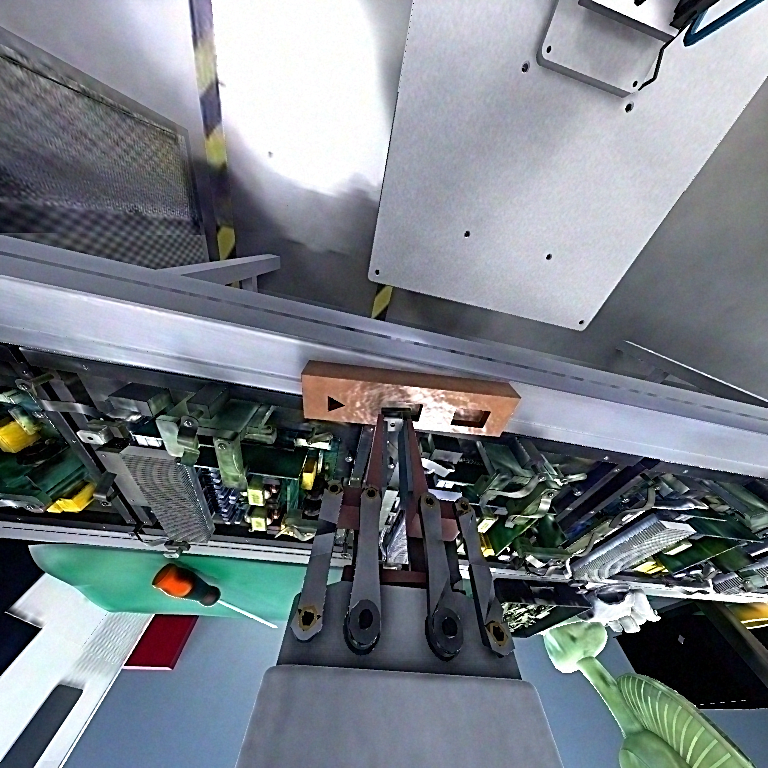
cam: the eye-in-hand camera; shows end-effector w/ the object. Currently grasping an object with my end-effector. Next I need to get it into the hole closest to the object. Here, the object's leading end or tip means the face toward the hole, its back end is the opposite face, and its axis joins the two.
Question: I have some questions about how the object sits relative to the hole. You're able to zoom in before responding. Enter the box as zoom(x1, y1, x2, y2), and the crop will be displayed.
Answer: zoom(360, 370, 460, 470)
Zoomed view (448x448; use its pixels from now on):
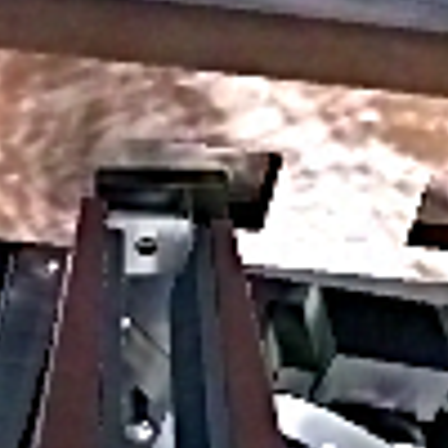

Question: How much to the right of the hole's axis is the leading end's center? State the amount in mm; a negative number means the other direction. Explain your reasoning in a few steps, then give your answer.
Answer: Leading end at (160,197), hole at (194,186)
Gap along the axis ≈ 3.4 mm
Pushed straight in, it lands at (159,185)
Its miss has a component of 34.4 px to the left
Scale that way ≈ 5.5 px/mm
Offset = 34.4 / 5.5 = 6.3 mm
Answer: -6.3

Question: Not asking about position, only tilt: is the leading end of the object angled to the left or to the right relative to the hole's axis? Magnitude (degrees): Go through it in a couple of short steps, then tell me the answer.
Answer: Leading end at (160,197)
10 mm back along its center line: (162,232)
If it were straight, that would be at (163,235)
The difference has a component of 0.5 px to the left
At about 5.85 px/mm, that's 0.5 / 5.85 = 0.1 mm
Its back end leans asin(0.1 / 10) = 1° that way, so its leading end points to the right
Answer: Right, 1°

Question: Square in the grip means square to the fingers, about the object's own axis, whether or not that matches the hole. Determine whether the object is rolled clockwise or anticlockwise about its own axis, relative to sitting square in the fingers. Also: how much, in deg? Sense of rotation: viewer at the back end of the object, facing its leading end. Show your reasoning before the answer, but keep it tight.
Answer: Across its leading end, its midline runs from (96,196) to (225,198)
Square in the fingers, that would run from (97,187) to (223,207)
So it's rolled about 11° anticlockwise
Answer: Anticlockwise, 11°

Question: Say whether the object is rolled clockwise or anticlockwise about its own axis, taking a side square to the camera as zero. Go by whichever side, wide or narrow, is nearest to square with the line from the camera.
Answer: Clockwise

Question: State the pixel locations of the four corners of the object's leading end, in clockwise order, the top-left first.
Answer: (95,167), (227,168), (223,226), (96,225)

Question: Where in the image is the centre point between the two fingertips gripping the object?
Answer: (146,265)

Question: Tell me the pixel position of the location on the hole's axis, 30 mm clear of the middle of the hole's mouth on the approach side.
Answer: (208,308)

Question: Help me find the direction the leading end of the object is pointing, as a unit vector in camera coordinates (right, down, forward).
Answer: [0.01, -0.49, 0.87]
